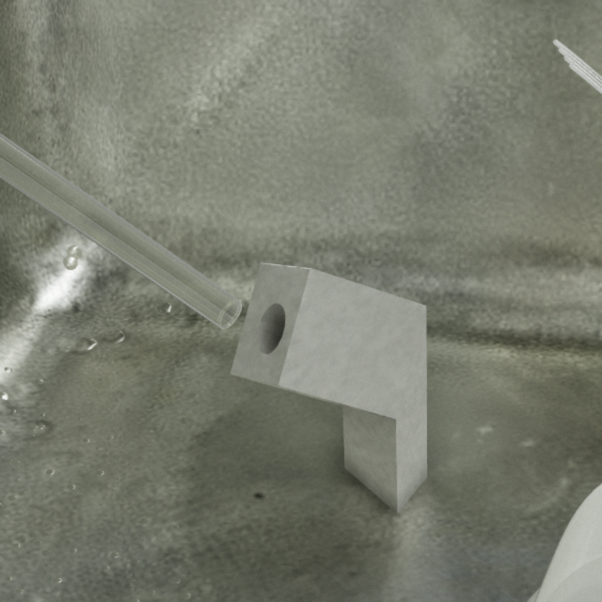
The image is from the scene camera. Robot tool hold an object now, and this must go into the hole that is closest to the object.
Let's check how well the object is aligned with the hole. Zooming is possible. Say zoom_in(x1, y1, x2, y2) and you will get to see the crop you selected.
zoom_in(130, 150, 350, 370)
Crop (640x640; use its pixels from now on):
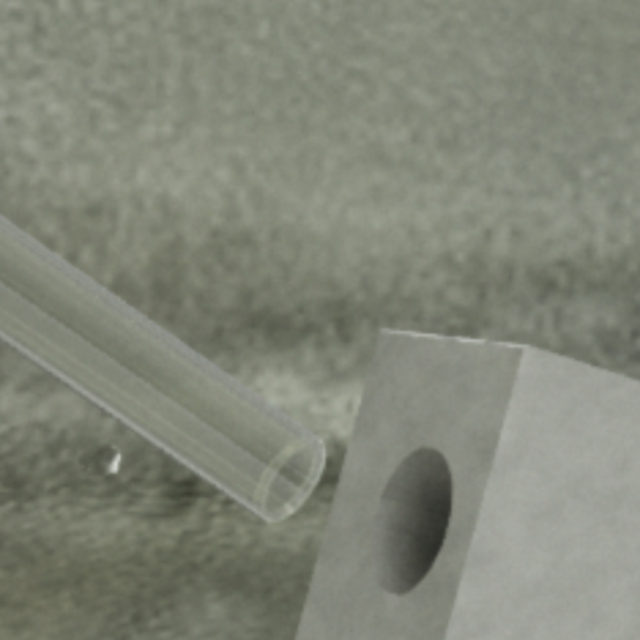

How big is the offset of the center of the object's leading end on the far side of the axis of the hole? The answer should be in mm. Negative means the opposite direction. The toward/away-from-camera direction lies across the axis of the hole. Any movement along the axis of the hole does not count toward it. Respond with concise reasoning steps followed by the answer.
Leading end at (293, 481), hole at (411, 520)
Gap along the axis ≈ 16.8 mm
Pushed straight in, it lands at (435, 524)
Its miss has a component of 23.7 px toward the camera
Scale that way ≈ 4.73 px/mm
Offset = 23.7 / 4.73 = 5.0 mm
So: -5.0

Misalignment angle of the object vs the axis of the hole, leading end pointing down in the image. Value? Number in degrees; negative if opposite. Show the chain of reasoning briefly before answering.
Leading end at (293, 481)
30 mm back along its center line: (64, 322)
If it were straight, that would be at (28, 401)
The difference has a component of 85.4 px up in the image
At about 10.35 px/mm, that's 85.4 / 10.35 = 8.3 mm
Its tail end leans asin(8.3 / 30) = 16° that way, so its leading end points down in the image
So: +16

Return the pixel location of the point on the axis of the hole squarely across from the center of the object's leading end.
(270, 478)

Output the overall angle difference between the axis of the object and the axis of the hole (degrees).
16°
